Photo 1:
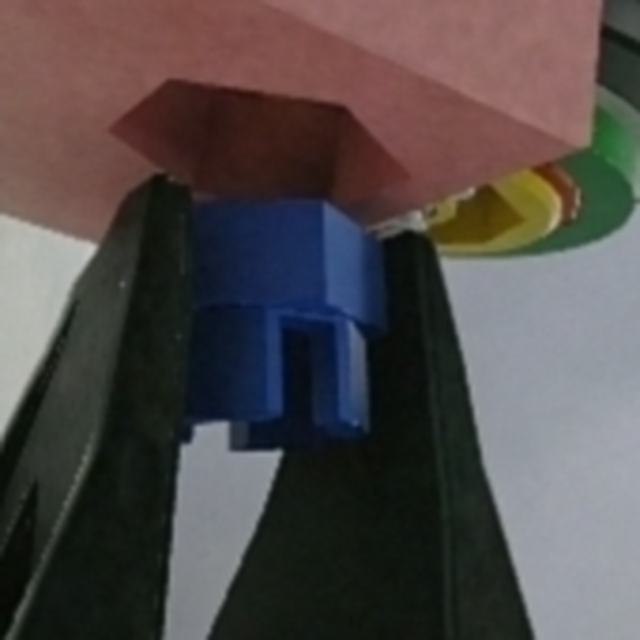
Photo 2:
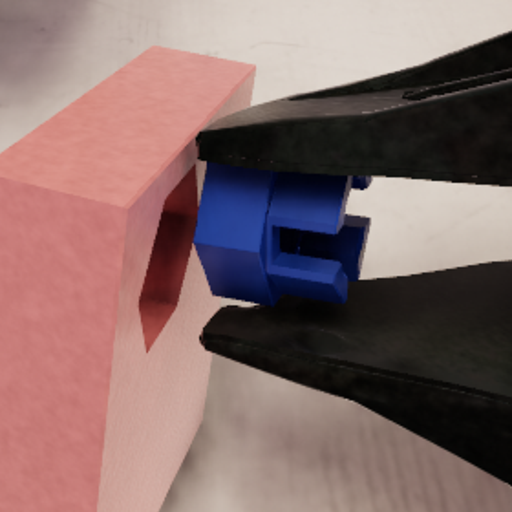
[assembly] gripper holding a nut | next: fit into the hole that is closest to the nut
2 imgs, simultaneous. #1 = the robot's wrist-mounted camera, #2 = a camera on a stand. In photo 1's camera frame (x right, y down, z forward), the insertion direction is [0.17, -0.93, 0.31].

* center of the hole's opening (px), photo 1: [257, 153]
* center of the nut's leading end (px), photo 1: [249, 243]
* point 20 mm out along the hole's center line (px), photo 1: [226, 320]
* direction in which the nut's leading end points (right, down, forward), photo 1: [-0.01, -0.94, 0.33]
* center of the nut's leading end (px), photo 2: [227, 207]
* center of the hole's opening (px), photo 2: [171, 257]
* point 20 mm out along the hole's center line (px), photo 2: [279, 285]
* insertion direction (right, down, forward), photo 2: [-0.93, -0.22, 0.28]
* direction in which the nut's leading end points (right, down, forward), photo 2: [-0.90, -0.12, 0.43]
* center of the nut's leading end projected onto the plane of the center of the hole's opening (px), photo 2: [194, 199]
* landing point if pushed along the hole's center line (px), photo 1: [258, 196]
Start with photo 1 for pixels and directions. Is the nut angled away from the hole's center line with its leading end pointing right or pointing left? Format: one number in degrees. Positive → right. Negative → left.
-10
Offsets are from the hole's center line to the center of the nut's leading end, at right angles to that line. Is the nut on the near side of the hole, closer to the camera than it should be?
No
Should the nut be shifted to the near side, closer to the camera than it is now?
Yes
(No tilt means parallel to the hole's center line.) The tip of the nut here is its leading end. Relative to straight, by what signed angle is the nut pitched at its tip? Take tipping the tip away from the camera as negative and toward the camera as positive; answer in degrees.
-2°
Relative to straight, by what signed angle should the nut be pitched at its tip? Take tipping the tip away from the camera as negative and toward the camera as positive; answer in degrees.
+2°
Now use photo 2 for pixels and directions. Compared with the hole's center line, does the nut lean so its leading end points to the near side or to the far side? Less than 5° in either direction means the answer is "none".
far side
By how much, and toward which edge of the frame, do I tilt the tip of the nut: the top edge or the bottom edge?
5° toward the top edge
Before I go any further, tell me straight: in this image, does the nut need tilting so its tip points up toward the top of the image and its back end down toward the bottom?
Yes
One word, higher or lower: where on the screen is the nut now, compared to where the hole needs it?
higher
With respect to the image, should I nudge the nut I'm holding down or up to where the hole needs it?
down
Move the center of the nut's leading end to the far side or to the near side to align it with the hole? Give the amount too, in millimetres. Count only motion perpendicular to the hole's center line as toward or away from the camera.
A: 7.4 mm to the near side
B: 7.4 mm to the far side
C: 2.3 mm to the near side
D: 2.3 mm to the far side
A
